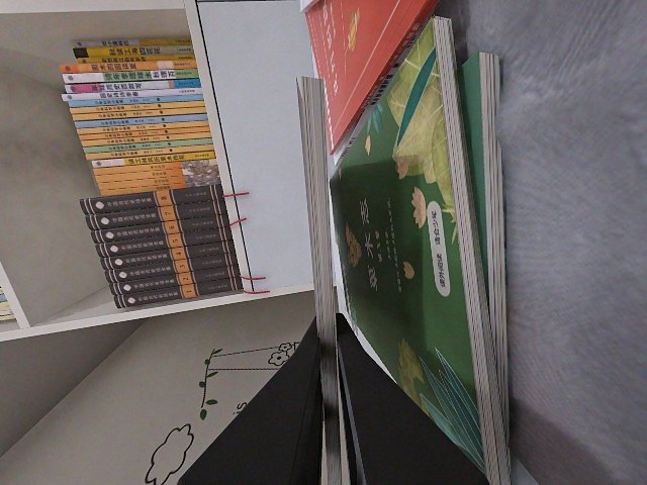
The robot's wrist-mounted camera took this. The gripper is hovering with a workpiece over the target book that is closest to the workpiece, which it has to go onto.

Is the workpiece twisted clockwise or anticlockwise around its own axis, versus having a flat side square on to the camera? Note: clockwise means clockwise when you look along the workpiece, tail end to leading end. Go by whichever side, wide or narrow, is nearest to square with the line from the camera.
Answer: Clockwise
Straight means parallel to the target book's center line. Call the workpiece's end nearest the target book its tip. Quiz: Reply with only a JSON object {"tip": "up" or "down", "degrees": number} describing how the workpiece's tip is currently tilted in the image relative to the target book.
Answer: {"tip": "down", "degrees": 6}
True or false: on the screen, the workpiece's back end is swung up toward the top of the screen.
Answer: True
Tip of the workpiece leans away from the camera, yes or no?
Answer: No
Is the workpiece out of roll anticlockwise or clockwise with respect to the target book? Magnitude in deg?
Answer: Clockwise, 8 degrees
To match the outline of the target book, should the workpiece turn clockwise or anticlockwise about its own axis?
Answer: Anticlockwise
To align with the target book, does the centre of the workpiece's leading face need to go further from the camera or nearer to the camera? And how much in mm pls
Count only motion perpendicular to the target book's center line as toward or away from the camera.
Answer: Hard to tell from this view: probably between 18 mm nearer and 5 mm nearer. A closer look or another angle would help.
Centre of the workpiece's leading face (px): (331, 258)
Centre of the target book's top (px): (363, 253)
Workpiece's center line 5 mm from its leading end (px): (325, 258)
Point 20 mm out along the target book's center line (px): (339, 257)
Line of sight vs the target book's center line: 74 degrees
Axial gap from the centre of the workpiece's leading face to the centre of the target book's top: 25 mm
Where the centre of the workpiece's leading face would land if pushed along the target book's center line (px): (360, 253)
